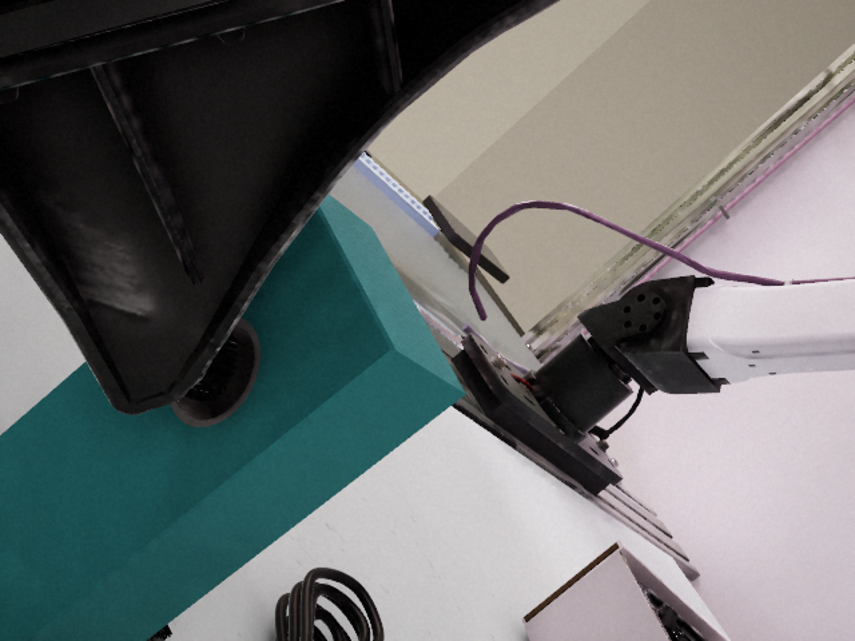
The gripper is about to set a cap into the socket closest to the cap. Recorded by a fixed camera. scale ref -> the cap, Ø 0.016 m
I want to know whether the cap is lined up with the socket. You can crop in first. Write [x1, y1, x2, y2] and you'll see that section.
[80, 260, 300, 480]
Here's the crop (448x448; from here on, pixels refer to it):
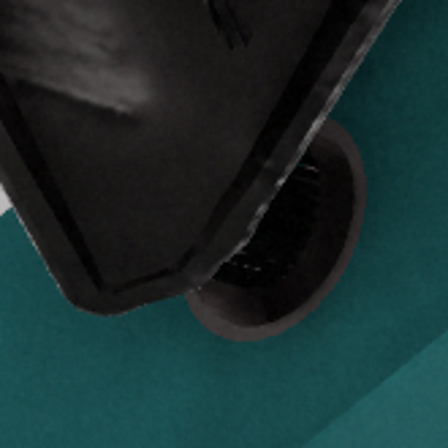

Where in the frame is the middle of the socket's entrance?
(270, 223)

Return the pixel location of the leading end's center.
(272, 212)

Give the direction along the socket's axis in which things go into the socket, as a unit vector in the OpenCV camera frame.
[0.51, 0.35, 0.79]

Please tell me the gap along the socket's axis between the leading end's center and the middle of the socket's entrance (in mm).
1.8 mm

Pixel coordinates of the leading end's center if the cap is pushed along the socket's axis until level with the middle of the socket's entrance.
(285, 218)

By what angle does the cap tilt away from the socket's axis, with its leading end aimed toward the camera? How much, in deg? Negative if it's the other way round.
7

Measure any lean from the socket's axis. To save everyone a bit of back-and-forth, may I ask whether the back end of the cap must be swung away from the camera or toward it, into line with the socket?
Toward

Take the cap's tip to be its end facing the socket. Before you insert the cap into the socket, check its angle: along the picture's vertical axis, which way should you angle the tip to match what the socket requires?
Down

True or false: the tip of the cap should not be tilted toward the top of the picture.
True

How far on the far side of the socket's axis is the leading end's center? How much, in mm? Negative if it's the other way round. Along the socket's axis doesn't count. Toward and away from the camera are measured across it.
-1.6

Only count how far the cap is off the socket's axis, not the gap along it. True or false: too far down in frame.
False

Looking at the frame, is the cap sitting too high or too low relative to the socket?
Too high
